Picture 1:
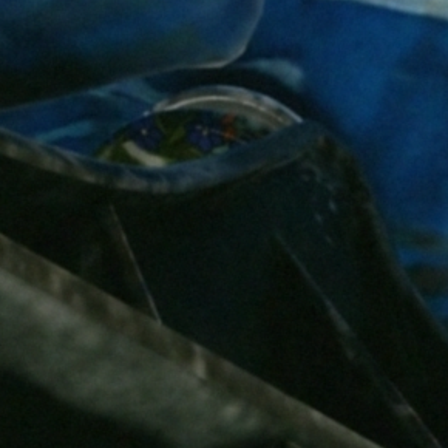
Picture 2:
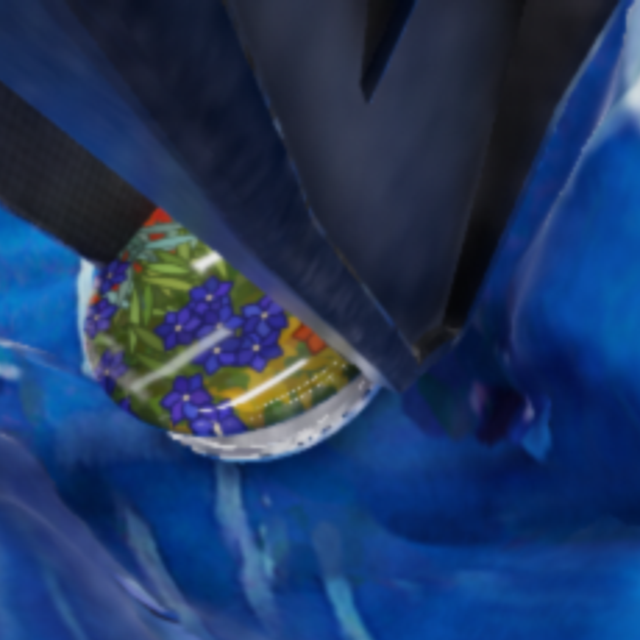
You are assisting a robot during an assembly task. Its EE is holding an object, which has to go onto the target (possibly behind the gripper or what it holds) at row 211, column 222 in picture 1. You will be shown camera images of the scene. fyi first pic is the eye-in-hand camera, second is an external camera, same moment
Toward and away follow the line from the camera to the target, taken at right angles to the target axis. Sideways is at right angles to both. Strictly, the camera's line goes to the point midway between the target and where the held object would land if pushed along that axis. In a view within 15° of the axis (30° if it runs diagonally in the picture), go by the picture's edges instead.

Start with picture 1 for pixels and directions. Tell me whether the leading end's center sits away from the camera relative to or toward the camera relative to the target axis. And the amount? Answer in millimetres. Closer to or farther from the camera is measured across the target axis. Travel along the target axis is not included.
Away, 1 mm
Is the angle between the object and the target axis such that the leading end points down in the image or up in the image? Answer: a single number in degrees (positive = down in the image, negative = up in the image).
-15
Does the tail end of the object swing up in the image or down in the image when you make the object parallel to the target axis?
Up
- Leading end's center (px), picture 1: [204, 227]
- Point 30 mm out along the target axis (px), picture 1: [140, 278]
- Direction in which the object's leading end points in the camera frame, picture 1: [0.29, -0.51, 0.81]
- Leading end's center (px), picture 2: [238, 292]
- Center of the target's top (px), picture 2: [254, 313]
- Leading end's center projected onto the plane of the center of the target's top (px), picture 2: [258, 313]
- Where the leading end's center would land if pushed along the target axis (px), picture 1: [220, 214]
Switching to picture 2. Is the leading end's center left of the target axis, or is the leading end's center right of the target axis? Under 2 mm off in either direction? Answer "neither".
neither
